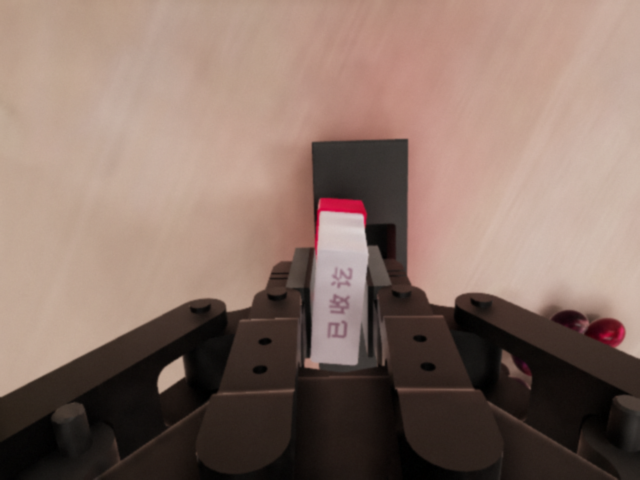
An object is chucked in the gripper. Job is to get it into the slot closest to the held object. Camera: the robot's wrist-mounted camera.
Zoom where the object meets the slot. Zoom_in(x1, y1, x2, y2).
zoom_in(190, 80, 470, 360)
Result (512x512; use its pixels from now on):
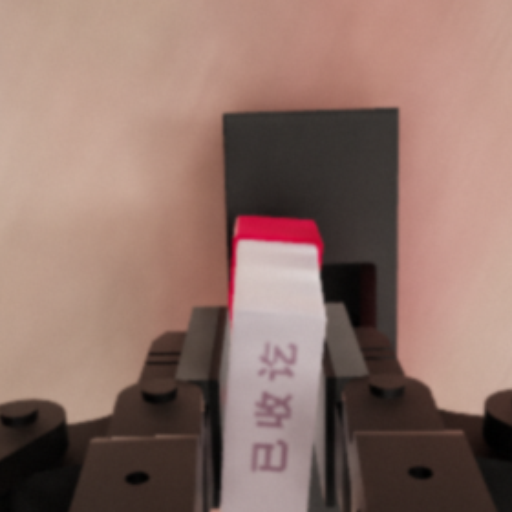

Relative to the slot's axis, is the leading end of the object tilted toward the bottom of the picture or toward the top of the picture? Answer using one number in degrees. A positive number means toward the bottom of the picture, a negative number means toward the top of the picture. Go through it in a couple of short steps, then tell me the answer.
Leading end at (268, 300)
50 mm back along its center line: (271, 384)
If it were straight, that would be at (272, 361)
The difference has a component of 23.6 px toward the bottom of the picture
At about 5.85 px/mm, that's 23.6 / 5.85 = 4.0 mm
Its tail end leans asin(4.0 / 50) = 5° that way, so its leading end points toward the top of the picture
Answer: -5

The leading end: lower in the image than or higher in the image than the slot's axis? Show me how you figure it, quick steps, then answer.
Leading end at (268, 300), slot at (333, 349)
Gap along the axis ≈ 3.4 mm
Pushed straight in, it lands at (268, 297)
Its miss has a component of 51.8 px toward the top of the picture
Scale that way ≈ 4.25 px/mm
Offset = 51.8 / 4.25 = 12.2 mm
Answer: higher

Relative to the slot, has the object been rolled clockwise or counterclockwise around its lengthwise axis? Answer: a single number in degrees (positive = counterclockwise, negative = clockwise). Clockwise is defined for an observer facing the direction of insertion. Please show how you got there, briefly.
Across its leading end, its midline runs from (229, 297) to (307, 303)
Matched to the slot, that would run from (229, 301) to (307, 299)
So it's rolled about 6° clockwise
Answer: -6

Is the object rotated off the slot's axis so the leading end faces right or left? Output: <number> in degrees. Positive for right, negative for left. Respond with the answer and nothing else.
0

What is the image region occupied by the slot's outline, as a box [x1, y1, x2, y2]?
[289, 262, 376, 433]

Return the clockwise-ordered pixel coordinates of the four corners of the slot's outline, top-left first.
(289, 264), (376, 262), (375, 431), (292, 433)

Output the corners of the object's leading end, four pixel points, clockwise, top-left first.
(236, 213), (316, 220), (299, 382), (223, 376)
